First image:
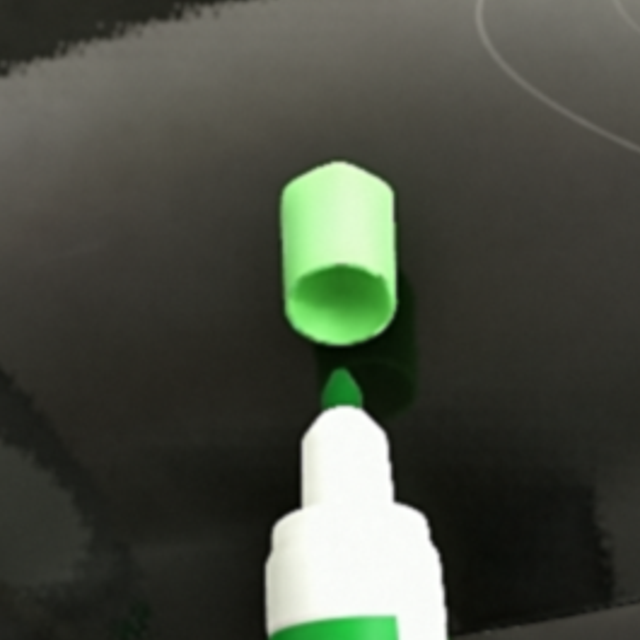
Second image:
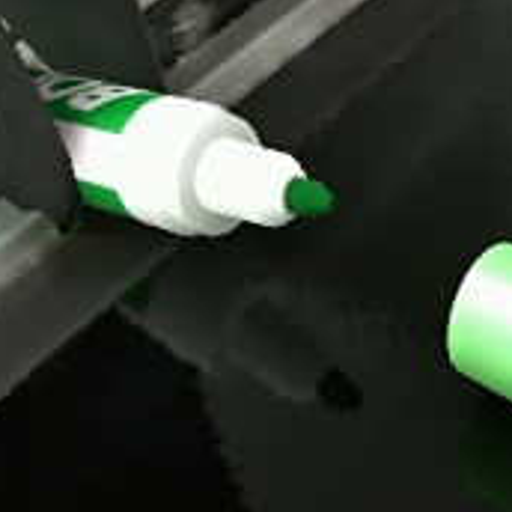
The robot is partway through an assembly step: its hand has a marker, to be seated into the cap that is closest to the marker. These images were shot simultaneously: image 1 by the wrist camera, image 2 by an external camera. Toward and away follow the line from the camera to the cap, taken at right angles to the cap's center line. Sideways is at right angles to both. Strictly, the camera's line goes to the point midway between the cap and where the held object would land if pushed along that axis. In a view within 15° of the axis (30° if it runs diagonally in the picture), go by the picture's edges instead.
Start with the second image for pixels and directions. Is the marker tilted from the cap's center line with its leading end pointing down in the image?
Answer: no

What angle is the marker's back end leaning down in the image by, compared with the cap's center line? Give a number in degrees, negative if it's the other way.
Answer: 6.0

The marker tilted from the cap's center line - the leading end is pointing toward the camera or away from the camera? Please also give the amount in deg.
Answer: toward, 9.1°

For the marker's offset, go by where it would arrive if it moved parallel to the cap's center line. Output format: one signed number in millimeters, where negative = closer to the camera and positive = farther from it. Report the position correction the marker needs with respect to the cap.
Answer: 6.3

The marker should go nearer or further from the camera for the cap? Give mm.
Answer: Further, 6.3 mm.
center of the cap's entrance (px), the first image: [340, 306]
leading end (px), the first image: [340, 371]
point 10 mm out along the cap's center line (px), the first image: [343, 357]
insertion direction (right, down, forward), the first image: [-0.09, -0.73, 0.68]
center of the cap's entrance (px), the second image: [486, 308]
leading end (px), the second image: [332, 204]
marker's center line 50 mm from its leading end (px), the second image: [70, 135]
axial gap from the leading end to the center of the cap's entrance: 19.7 mm
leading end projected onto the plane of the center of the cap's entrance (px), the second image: [475, 263]
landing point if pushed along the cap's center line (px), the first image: [336, 264]

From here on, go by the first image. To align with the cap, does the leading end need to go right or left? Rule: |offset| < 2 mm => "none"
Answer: none

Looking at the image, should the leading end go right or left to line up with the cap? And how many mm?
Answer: right, 0.4 mm
